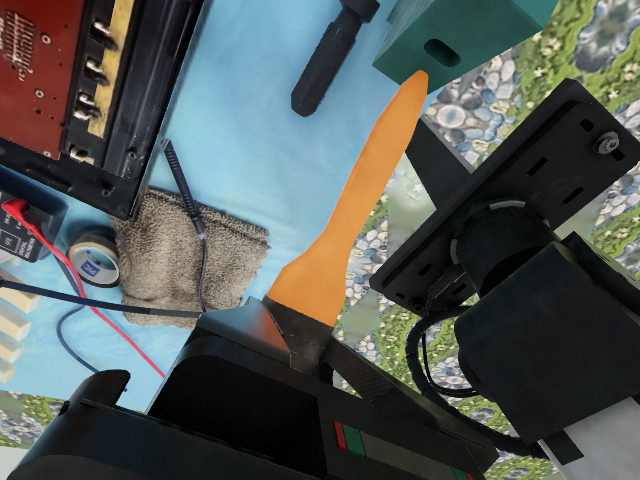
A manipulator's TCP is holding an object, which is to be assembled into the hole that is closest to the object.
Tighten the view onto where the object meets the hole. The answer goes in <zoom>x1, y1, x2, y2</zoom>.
<zoom>330, 0, 510, 180</zoom>
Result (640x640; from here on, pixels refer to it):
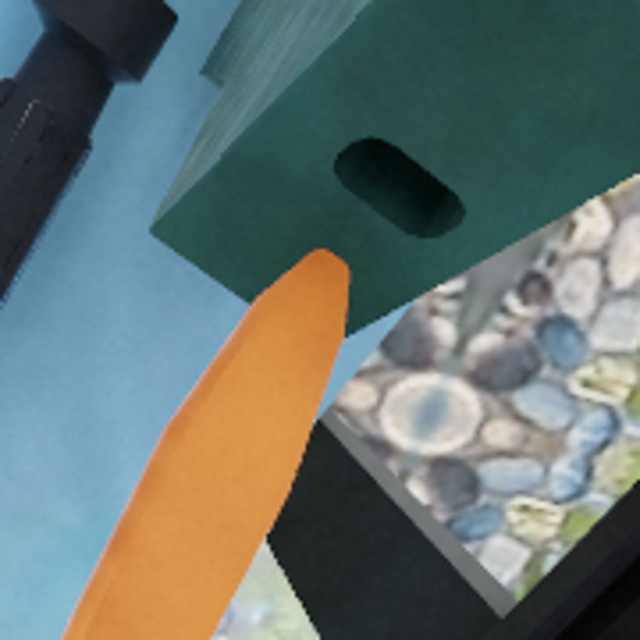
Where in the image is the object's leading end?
(327, 266)
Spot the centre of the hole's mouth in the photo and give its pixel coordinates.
(398, 190)
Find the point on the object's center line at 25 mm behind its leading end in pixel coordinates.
(235, 444)
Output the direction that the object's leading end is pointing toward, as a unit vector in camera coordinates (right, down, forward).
[0.46, -0.89, 0.04]
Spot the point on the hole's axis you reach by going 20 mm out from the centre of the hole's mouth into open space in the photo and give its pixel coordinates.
(320, 341)
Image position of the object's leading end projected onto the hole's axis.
(369, 246)
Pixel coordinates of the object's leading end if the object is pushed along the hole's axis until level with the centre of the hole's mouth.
(354, 212)
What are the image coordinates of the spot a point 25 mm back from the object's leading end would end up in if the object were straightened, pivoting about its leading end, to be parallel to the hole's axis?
(234, 446)
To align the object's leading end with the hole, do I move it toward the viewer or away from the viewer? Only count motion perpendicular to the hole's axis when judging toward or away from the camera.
Toward
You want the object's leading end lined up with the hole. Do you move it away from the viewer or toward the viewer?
Toward
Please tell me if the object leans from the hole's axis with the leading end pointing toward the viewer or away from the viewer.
Away
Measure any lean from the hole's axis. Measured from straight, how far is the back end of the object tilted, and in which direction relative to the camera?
2°, toward the camera
